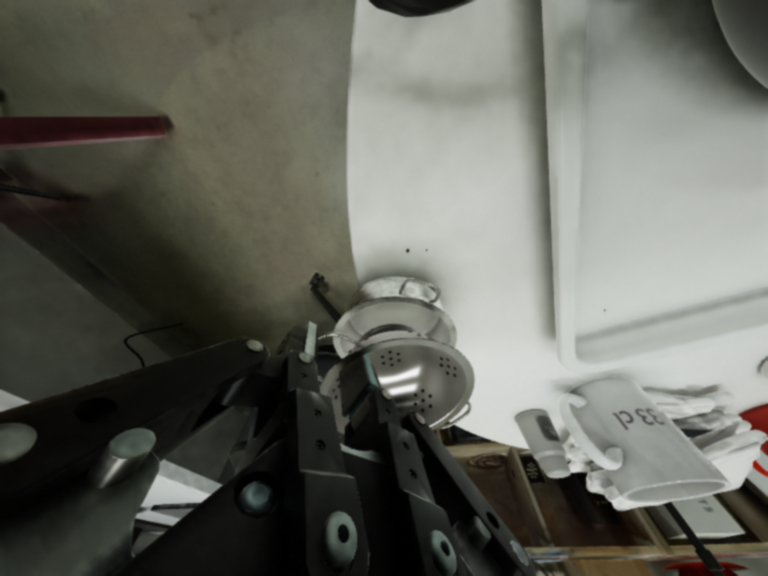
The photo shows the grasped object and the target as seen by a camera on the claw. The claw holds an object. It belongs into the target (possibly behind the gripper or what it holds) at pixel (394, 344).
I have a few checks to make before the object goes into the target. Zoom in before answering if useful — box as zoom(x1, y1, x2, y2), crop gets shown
zoom(310, 240, 540, 470)
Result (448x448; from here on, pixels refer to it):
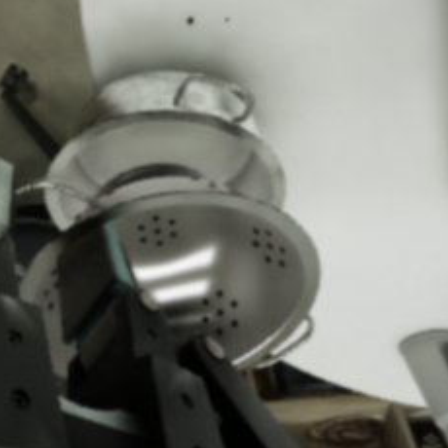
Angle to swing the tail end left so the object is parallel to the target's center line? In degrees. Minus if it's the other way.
+8
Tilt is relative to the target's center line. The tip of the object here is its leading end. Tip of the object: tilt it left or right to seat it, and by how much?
Right by 8°
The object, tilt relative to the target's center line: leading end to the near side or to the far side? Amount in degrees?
7° to the far side
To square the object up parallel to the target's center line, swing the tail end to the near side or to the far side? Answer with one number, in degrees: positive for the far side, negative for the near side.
+7
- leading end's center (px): (155, 218)
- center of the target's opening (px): (164, 203)
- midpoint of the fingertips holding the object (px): (36, 211)
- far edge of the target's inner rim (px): (165, 264)
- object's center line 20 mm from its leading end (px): (163, 258)
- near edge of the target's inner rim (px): (163, 120)
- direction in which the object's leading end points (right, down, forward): [-0.12, -0.49, 0.87]
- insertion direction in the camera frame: [0.01, -0.60, 0.80]
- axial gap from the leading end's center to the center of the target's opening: 7.6 mm
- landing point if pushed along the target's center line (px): (155, 203)
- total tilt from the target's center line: 11°
